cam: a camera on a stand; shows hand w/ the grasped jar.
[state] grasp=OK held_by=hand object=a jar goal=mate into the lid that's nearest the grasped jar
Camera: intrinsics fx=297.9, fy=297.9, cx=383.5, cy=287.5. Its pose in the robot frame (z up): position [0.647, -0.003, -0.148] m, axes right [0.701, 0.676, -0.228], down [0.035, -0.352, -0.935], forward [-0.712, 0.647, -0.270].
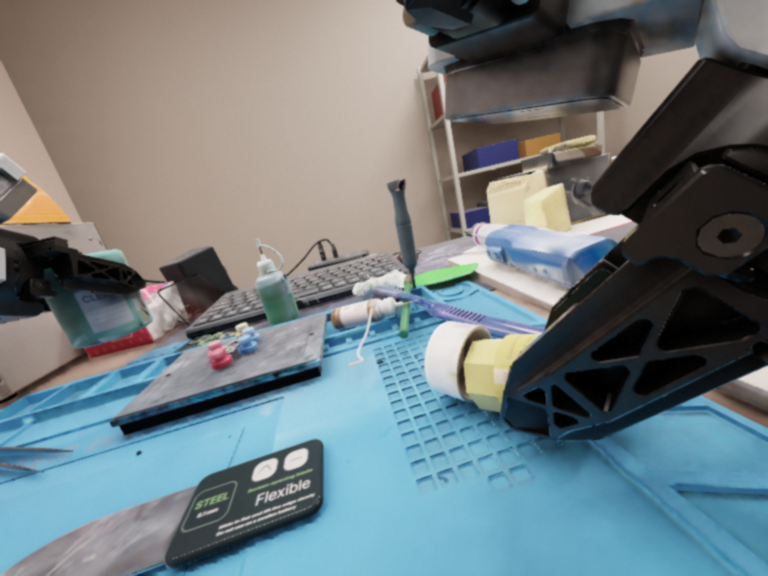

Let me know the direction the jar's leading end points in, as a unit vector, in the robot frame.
[-0.98, -0.01, -0.18]

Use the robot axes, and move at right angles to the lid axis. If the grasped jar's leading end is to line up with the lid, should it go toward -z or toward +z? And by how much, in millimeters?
+z, 2.6 mm

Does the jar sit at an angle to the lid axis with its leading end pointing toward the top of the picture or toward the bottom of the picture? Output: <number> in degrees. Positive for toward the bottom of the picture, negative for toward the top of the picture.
10

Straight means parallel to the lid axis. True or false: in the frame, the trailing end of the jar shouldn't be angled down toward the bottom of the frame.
False

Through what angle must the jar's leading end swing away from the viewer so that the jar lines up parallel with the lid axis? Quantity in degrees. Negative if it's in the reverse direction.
-7

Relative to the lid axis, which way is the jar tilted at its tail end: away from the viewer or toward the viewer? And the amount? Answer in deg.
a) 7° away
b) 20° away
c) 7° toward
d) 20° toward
c

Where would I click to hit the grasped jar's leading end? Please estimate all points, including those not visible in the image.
(483, 372)

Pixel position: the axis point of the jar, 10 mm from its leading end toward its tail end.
(504, 374)

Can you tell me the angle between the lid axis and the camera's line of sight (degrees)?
64°

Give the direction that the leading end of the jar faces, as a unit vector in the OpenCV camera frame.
[-0.65, 0.14, 0.75]

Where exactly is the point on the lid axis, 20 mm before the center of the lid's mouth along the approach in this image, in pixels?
(522, 375)

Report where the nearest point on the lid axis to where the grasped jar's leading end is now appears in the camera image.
(484, 365)

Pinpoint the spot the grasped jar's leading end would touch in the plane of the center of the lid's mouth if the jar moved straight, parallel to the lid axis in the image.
(476, 370)
